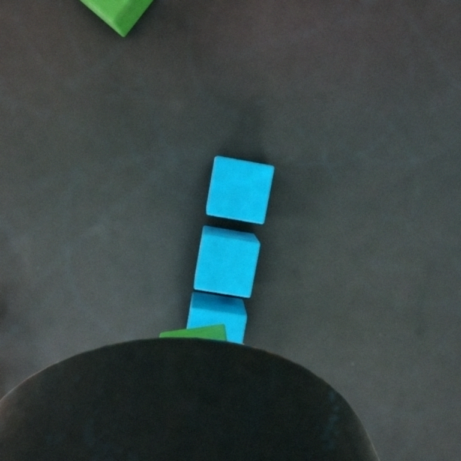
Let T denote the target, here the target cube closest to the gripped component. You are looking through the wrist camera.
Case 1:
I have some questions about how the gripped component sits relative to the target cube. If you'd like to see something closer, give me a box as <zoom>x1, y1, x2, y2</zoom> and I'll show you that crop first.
<zoom>130, 260, 300, 430</zoom>
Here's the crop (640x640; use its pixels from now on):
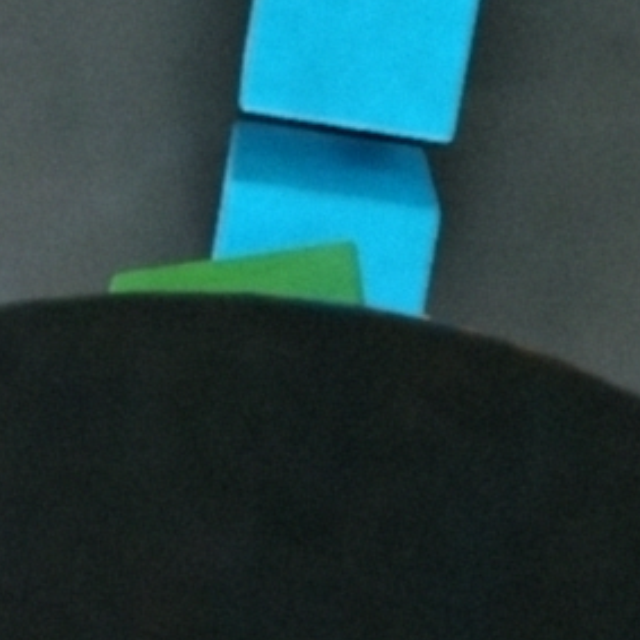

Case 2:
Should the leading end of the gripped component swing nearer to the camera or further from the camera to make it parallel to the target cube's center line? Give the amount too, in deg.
nearer, 1.0°

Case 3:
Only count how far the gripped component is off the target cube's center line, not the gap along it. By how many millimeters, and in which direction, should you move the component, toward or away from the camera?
2.6 mm away from the camera

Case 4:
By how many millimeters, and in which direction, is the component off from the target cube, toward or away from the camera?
2.6 mm toward the camera

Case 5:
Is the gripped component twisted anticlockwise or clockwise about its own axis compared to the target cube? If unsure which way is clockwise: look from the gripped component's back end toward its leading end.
anticlockwise

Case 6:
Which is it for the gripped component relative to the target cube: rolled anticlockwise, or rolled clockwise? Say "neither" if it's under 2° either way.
anticlockwise

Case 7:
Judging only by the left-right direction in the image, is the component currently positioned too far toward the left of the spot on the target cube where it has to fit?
Yes

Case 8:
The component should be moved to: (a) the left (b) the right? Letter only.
b
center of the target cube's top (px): (318, 295)
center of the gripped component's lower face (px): (252, 370)
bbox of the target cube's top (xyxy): [195, 176, 442, 410]
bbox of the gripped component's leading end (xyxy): [111, 235, 389, 502]
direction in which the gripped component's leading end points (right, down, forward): [-0.05, -0.13, 0.99]
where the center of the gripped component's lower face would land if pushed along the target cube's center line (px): (256, 278)
